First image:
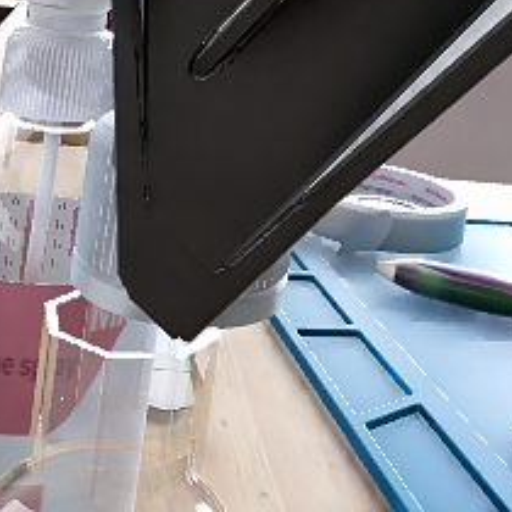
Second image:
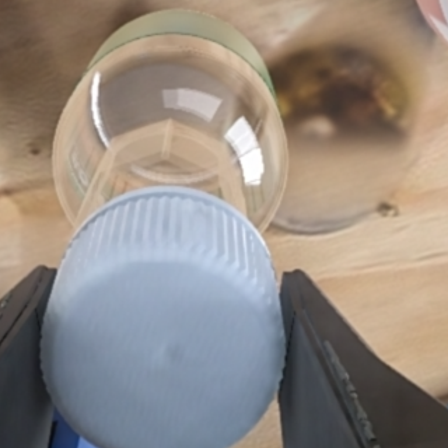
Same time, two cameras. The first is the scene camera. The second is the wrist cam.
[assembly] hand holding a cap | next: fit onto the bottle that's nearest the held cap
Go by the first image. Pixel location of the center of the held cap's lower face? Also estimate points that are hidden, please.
(178, 284)
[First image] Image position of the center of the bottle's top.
(131, 319)
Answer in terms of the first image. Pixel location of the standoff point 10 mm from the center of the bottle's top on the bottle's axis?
(139, 253)
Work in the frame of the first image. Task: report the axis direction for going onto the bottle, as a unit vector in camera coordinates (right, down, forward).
[-0.14, 0.99, 0.07]
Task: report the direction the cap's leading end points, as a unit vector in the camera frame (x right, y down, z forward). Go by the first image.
[-0.14, 0.99, 0.07]
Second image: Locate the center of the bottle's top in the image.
(160, 235)
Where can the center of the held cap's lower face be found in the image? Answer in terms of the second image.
(167, 288)
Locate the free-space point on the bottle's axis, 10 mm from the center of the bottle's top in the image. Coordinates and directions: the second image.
(157, 259)
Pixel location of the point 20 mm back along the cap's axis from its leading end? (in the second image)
(162, 350)
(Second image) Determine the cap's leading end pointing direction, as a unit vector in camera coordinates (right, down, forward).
[0.00, -0.26, 0.96]
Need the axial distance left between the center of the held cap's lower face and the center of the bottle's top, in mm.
6.0 mm
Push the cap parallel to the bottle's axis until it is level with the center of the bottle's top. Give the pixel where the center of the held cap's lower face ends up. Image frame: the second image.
(168, 273)
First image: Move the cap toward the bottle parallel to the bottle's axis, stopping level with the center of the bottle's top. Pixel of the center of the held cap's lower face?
(172, 322)
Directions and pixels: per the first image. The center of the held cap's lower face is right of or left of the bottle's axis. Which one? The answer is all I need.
Right
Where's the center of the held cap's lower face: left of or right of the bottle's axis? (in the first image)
Right
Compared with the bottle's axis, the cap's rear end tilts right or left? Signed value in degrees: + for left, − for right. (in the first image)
0
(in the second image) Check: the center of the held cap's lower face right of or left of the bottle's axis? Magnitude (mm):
Right, 1.8 mm
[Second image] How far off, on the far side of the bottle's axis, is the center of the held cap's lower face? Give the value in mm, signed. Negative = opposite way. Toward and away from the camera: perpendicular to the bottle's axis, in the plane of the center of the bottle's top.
5.9
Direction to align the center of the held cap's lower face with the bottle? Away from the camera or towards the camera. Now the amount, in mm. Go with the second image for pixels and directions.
Towards, 5.9 mm
